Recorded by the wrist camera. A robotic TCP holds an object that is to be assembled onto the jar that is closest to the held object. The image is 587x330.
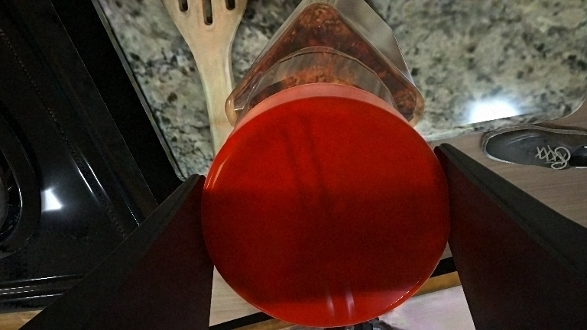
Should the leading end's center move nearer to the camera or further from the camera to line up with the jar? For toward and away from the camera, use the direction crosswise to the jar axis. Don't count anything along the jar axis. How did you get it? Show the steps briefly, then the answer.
Leading end at x=321, y=189, jar at x=314, y=158
Gap along the axis ≈ 13.2 mm
Pushed straight on, it lands at x=324, y=164
Its miss has a component of 4.5 px further from the camera
Scale that way ≈ 2.87 px/mm
Offset = 4.5 / 2.87 = 1.6 mm
Final answer: nearer

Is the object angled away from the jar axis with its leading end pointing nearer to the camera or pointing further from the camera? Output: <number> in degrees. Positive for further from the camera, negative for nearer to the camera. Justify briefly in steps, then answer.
If it were straight, the object would be seen about 35° from end-on
It's seen about 21° from end-on
Its tail end leans 35 - 21 = 14° nearer to the camera, so its leading end points further from the camera
Final answer: 14

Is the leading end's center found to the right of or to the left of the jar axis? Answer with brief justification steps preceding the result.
Leading end at x=321, y=189, jar at x=314, y=158
Gap along the axis ≈ 13.2 mm
Pushed straight on, it lands at x=324, y=164
Its miss has a component of 11.0 px to the right
Scale that way ≈ 3.35 px/mm
Offset = 11.0 / 3.35 = 3.3 mm
Final answer: right

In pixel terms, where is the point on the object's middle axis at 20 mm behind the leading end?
x=324, y=222

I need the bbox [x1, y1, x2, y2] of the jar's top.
[230, 74, 402, 224]

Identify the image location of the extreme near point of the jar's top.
x=326, y=74

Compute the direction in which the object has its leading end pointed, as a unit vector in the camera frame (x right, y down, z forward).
[0.03, -0.30, 0.95]

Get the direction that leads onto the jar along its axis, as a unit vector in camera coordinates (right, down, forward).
[0.13, -0.52, 0.85]
